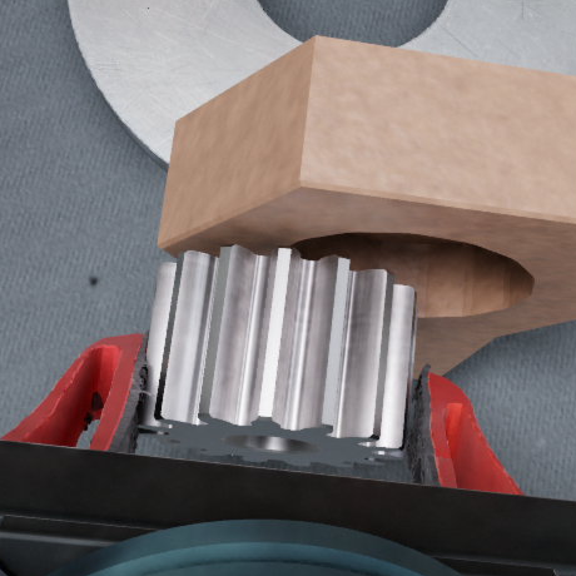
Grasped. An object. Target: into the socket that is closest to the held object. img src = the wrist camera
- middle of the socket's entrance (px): (402, 279)
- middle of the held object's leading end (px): (289, 288)
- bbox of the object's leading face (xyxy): [159, 243, 417, 324]
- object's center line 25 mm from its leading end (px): (271, 440)
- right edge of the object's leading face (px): (419, 301)
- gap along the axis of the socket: 3 mm
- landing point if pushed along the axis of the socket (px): (291, 270)
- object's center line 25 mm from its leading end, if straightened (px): (272, 440)
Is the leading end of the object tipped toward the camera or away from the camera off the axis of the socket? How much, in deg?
0°
